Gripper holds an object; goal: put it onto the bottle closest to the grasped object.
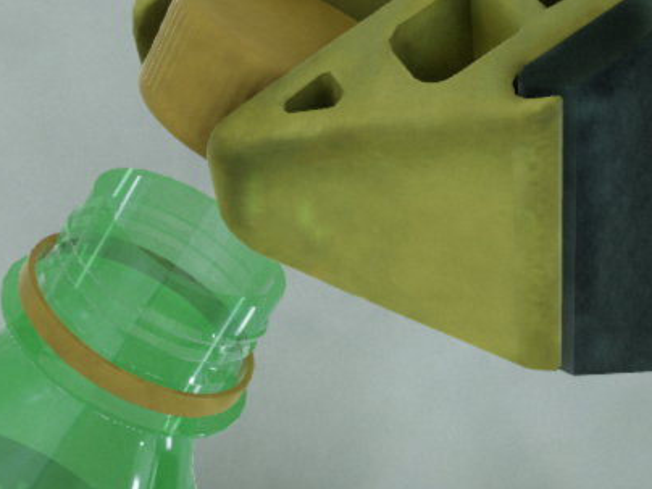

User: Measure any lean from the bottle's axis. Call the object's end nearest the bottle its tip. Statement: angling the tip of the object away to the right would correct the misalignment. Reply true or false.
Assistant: false
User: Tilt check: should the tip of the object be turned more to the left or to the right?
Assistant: left
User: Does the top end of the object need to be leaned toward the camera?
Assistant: No
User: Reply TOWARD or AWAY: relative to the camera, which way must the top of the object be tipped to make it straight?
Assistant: AWAY
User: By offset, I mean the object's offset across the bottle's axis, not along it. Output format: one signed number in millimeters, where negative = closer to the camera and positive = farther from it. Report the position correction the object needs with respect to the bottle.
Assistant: -8.2
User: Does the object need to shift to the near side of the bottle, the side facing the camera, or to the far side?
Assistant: near
